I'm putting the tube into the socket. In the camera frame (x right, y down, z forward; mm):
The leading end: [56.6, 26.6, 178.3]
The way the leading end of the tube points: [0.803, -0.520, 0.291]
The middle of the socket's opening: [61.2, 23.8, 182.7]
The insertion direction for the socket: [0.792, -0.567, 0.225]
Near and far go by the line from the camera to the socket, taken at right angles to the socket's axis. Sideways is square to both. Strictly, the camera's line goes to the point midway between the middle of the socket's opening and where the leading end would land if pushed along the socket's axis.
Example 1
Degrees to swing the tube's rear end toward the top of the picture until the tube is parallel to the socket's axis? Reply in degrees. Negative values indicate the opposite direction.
-1
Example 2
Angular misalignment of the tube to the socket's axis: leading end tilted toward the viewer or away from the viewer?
Away
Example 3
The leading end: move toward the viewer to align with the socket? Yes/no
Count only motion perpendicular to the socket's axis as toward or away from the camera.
No
